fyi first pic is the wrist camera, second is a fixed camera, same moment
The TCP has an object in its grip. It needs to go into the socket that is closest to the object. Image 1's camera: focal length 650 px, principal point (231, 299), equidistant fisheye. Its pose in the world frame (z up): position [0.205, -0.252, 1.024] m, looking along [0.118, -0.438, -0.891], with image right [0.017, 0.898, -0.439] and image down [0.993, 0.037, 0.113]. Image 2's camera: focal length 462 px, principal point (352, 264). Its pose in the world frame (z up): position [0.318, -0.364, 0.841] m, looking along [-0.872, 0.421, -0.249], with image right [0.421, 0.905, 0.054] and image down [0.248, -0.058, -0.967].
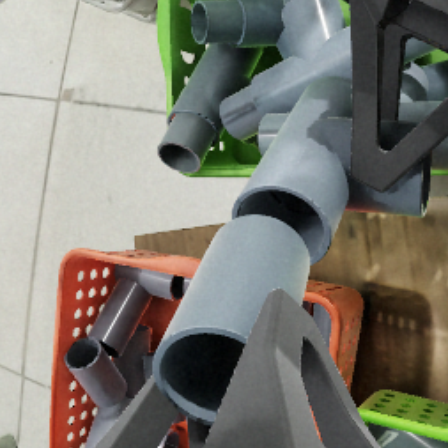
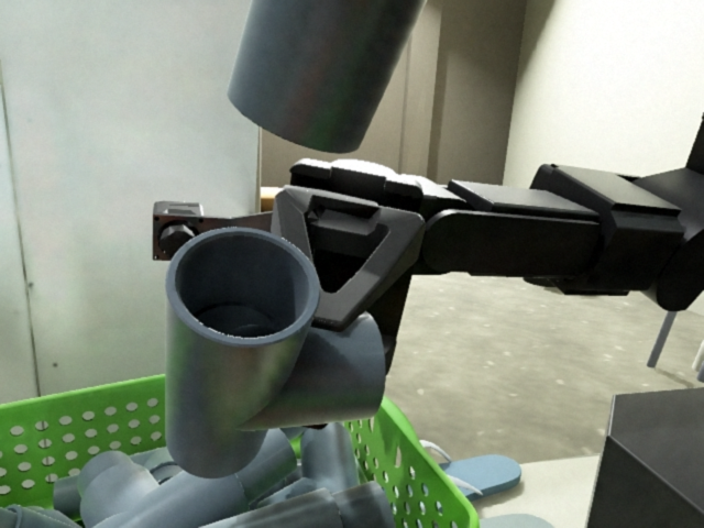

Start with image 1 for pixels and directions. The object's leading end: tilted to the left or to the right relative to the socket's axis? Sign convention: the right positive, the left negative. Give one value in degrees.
-4
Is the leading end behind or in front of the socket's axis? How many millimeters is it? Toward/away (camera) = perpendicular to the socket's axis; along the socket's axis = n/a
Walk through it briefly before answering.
Image 1: leading end at (259, 260), socket at (280, 228)
Image 2: leading end at (296, 117), socket at (247, 280)
Let g be the gap along the axis, d the offset away from image 1's camera, and s the offset to the right in image 1
s ≈ -1.4 mm
In image 1 it looks 11.3 mm out along the axis: 0.66 g + 0.75 d = 11.3
In image 2 it looks 37.1 mm out along the axis: 0.63 g - 0.75 d - 0.2 s = 37.1
Solving: g = 37.3 mm, d = -17.8 mm
Answer: 17.8 mm in front
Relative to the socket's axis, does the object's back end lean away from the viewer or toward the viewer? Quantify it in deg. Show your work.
Leading end at (259, 260)
50 mm back along its center line: (221, 363)
If it were straight, that would be at (195, 386)
The difference has a component of 26.9 px toward the viewer
At about 2.31 px/mm, that's 26.9 / 2.31 = 11.6 mm
Its back end leans asin(11.6 / 50) = 13° that way, so its leading end points away from the viewer
Answer: 13° toward
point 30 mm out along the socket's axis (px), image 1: (253, 283)
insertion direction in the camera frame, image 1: [0.35, -0.67, 0.66]
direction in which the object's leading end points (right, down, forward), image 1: [0.21, -0.54, 0.82]
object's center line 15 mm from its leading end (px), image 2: (321, 49)
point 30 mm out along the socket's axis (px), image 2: (265, 188)
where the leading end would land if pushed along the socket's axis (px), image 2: (268, 234)
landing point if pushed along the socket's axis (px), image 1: (294, 192)
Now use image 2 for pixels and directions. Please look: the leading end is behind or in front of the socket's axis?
behind
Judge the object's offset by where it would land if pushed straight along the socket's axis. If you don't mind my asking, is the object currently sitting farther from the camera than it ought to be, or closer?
farther
